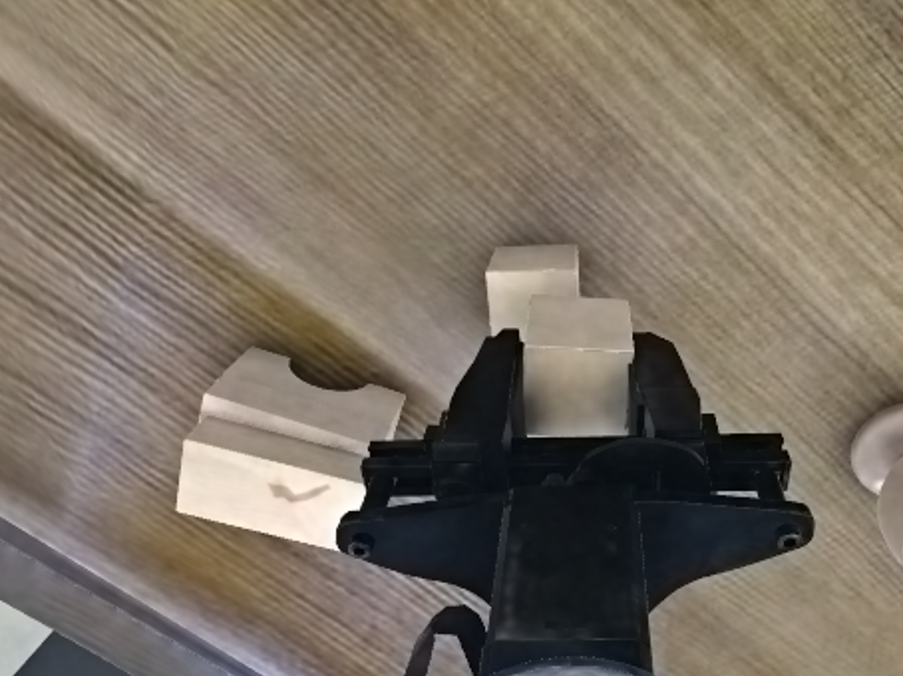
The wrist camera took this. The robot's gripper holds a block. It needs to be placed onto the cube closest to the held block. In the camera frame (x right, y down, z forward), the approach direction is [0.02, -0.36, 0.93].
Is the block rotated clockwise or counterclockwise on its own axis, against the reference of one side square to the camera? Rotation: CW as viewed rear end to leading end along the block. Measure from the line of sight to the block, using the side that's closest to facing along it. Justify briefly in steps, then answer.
Across its leading end, its midline runs from (529, 334) to (623, 340)
Square to the camera, that would run from (529, 336) to (624, 338)
So it's rolled about 3° clockwise
Answer: clockwise

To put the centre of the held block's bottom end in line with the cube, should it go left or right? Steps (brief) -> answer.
Leading end at (576, 337), cube at (533, 313)
Gap along the axis ≈ 19.8 mm
Pushed straight on, it lands at (577, 314)
Its miss has a component of 43.7 px right
Scale that way ≈ 3.02 px/mm
Offset = 43.7 / 3.02 = 14.5 mm
Answer: left

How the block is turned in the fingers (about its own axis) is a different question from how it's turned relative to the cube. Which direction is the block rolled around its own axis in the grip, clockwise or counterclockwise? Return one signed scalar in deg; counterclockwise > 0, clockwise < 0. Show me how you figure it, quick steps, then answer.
Across its leading end, its midline runs from (529, 334) to (623, 340)
Square in the fingers, that would run from (529, 338) to (624, 336)
So it's rolled about 5° clockwise
Answer: -5

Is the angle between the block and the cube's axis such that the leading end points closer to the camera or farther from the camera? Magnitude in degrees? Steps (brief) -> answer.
If it were straight, the block would be seen about 23° from end-on
It's seen about 31° from end-on
Its rear end leans 31 - 23 = 8° farther from the camera, so its leading end points closer to the camera
Answer: closer, 8°

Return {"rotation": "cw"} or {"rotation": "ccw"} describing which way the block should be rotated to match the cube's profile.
{"rotation": "ccw"}

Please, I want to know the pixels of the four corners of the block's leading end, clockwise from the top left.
(530, 292), (628, 298), (619, 379), (528, 374)

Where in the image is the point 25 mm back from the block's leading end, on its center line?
(576, 383)

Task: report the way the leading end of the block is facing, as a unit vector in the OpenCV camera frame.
[0.02, -0.48, 0.88]
